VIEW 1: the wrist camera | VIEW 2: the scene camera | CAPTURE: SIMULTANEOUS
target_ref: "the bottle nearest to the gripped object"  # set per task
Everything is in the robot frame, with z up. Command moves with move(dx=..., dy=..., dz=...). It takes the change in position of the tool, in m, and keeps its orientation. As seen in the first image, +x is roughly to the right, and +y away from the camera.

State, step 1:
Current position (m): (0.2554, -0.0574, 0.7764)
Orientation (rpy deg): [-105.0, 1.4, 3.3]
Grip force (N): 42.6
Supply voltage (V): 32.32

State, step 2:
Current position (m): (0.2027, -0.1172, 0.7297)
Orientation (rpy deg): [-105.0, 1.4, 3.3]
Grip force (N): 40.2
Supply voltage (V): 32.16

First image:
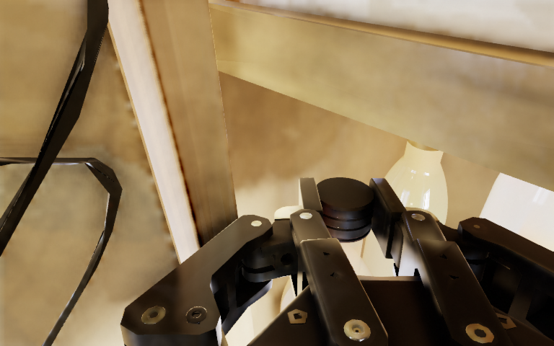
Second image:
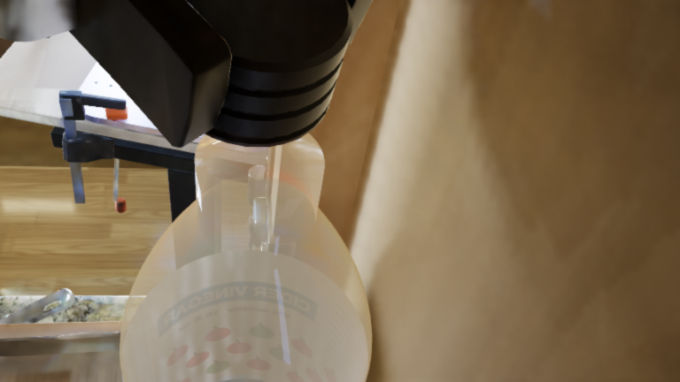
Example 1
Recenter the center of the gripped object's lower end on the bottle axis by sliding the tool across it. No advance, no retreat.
move(dx=0.0007, dy=0.0050, dz=0.0000)

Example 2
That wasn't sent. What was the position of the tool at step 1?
(0.2554, -0.0574, 0.7764)

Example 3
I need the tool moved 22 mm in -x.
move(dx=-0.0220, dy=0.0000, dz=0.0000)
